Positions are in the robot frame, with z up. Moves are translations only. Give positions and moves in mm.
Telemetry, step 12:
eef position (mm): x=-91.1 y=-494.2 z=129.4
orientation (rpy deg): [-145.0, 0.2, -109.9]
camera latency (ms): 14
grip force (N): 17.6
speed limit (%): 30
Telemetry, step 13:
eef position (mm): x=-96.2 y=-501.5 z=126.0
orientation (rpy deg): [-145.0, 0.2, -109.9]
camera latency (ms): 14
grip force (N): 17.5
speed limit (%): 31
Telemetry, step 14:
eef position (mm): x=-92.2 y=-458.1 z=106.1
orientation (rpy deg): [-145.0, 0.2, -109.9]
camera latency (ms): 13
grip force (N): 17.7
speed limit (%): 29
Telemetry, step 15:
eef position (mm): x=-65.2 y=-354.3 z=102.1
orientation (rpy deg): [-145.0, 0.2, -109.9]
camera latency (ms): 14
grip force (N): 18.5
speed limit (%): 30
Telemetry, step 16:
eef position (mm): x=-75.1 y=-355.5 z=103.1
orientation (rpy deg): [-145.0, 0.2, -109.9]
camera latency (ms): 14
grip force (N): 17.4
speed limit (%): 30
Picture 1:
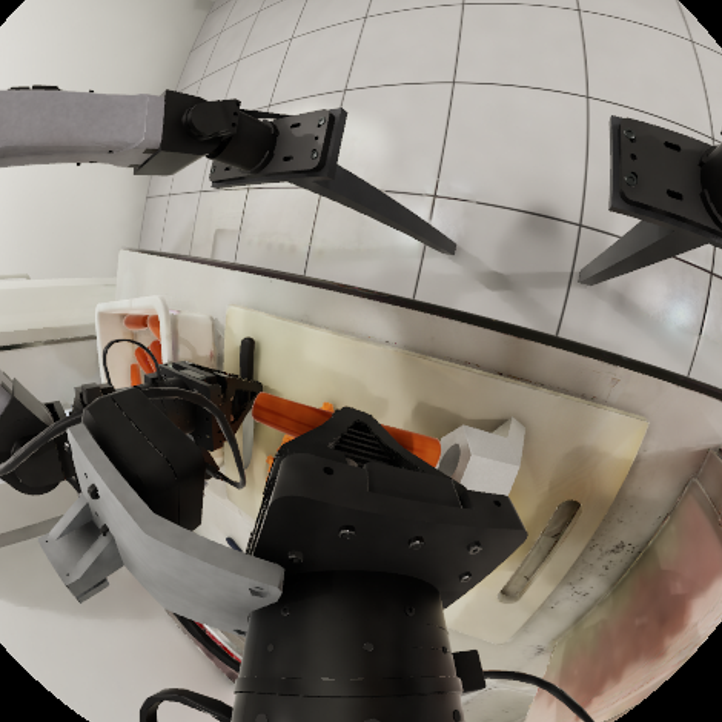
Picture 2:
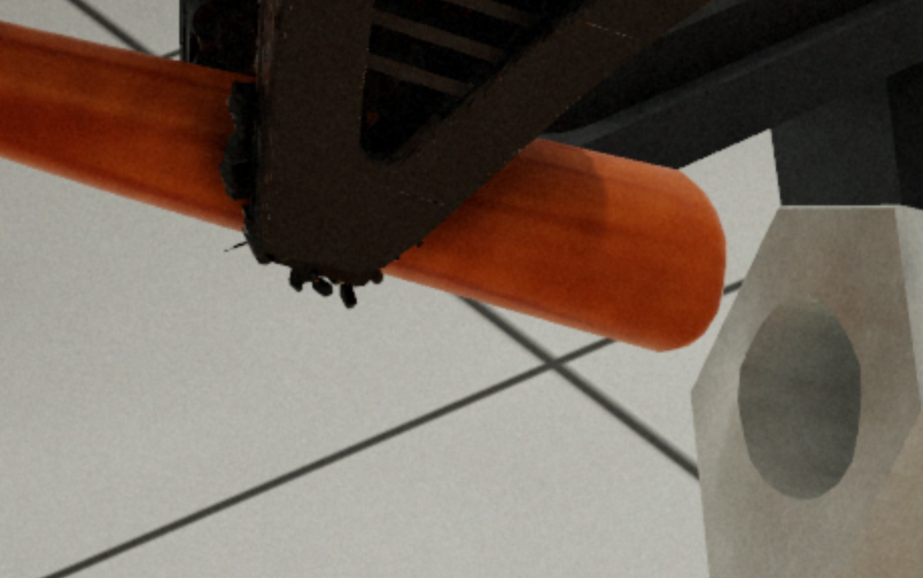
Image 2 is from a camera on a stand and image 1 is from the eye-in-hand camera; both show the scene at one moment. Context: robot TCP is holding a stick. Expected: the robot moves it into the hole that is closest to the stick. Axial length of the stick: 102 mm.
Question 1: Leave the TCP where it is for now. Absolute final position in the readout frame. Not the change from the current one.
x=-75.1 y=-355.5 z=103.1
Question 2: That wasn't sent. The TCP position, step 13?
x=-96.2 y=-501.5 z=126.0
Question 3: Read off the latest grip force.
17.4 N
